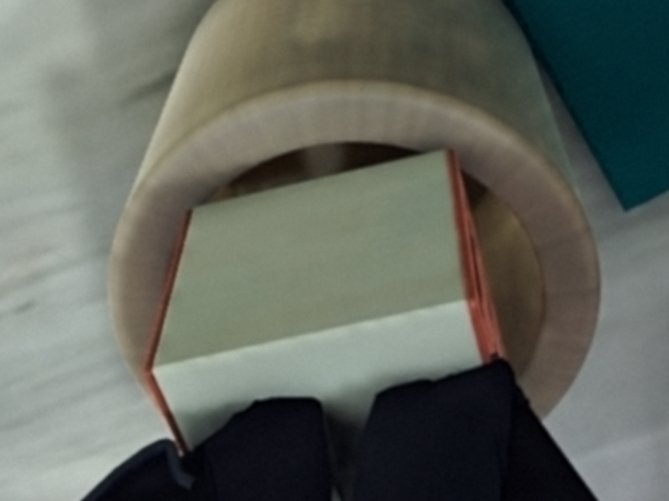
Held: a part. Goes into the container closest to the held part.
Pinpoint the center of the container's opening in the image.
[356, 313]
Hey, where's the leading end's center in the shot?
[353, 283]
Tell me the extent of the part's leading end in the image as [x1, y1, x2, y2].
[186, 145, 505, 403]
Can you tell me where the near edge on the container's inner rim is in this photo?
[360, 143]
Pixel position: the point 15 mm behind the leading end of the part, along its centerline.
[352, 364]
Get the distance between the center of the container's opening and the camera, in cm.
13.5 cm
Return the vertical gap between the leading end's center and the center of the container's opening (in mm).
1
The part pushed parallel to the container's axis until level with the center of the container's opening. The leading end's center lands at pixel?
[353, 278]
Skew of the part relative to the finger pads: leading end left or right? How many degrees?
0.3° left
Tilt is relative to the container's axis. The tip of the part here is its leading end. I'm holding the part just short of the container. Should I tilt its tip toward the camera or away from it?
Away from the camera.
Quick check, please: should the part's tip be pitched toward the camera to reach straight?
No
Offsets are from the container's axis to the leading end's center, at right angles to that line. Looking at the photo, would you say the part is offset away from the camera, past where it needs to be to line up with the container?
No
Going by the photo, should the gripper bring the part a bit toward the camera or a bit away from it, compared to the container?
A bit away from the camera, 5 mm.
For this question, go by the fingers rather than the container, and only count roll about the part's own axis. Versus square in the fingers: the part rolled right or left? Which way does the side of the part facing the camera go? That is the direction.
Left
